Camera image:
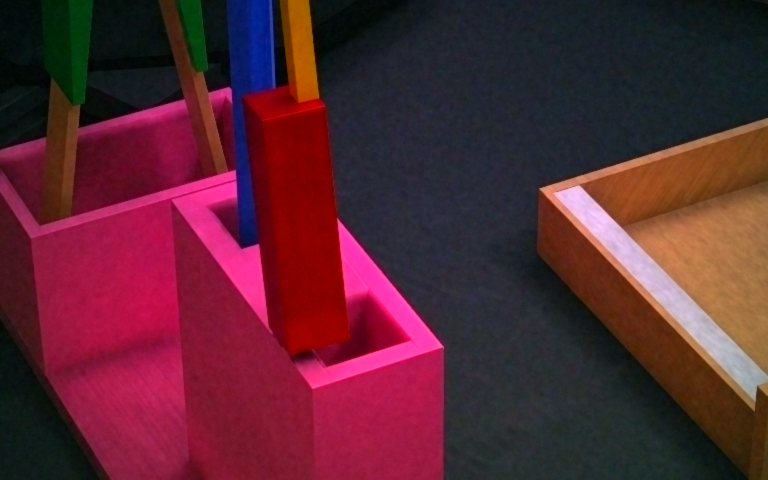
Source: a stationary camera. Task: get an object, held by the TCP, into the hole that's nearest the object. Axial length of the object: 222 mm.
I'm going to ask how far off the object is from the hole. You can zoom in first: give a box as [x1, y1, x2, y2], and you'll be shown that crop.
[130, 130, 480, 480]
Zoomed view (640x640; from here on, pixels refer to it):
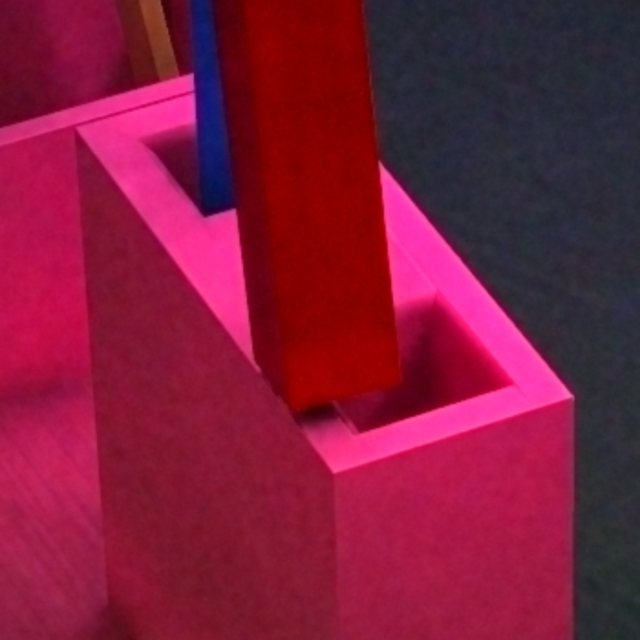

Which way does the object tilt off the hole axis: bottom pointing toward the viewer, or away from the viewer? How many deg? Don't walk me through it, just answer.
toward, 8.6 degrees

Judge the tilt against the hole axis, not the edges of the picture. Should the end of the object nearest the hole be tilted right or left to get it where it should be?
left

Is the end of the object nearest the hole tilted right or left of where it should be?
right

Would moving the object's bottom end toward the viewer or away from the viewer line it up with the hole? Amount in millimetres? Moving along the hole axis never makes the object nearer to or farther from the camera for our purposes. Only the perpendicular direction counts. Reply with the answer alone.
away, 6 mm

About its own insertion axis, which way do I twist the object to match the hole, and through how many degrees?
Counterclockwise, through 5.3 degrees.
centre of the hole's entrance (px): (396, 360)
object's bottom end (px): (327, 372)
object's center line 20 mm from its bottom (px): (312, 234)
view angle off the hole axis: 51.9 degrees
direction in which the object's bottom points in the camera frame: [0.08, 0.88, 0.47]
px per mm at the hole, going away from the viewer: 4.8
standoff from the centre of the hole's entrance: 3 mm
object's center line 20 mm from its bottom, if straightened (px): (323, 247)
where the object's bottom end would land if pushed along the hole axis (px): (328, 391)
